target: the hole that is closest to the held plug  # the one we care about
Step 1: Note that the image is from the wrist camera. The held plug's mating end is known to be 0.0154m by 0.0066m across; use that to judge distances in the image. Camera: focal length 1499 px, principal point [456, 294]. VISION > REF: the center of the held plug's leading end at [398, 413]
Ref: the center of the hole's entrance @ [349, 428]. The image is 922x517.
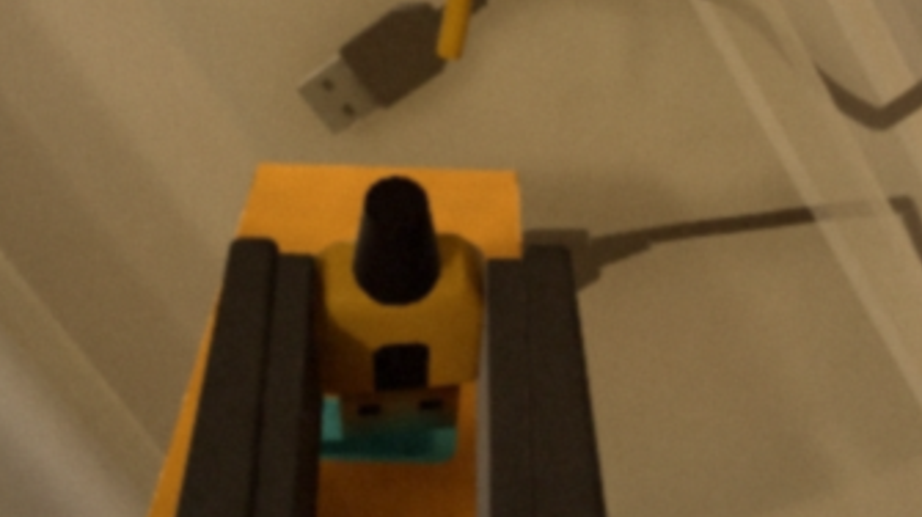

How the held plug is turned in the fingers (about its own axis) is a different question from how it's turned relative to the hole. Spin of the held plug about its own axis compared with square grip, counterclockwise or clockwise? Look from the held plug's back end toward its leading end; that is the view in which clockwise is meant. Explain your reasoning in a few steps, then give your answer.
Across its leading end, its midline runs from [339, 419] to [456, 408]
Square in the fingers, that would run from [339, 412] to [456, 414]
So it's rolled about 7° counterclockwise
So: Counterclockwise

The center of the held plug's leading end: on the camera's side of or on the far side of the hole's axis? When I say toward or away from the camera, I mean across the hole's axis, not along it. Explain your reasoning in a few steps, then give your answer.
Leading end at [398, 413], hole at [349, 428]
Gap along the axis ≈ 3.1 mm
Pushed straight in, it lands at [398, 439]
Its miss has a component of 10.7 px towards the camera
Scale that way ≈ 5.49 px/mm
Offset = 10.7 / 5.49 = 1.9 mm
So: Camera's side

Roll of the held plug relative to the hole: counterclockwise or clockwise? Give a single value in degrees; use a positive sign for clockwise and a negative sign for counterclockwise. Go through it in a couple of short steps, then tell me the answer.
Across its leading end, its midline runs from [339, 419] to [456, 408]
Matched to the hole, that would run from [339, 411] to [456, 416]
So it's rolled about 8° counterclockwise
So: -8

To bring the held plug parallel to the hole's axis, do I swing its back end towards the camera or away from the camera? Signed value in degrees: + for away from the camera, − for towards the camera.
+30

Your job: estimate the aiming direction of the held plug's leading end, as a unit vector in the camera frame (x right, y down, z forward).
[-0.03, 0.50, 0.86]

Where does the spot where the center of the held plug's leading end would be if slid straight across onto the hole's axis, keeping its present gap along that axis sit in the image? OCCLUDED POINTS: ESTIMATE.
[349, 403]

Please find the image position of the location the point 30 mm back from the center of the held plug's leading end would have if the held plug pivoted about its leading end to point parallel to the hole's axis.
[401, 145]
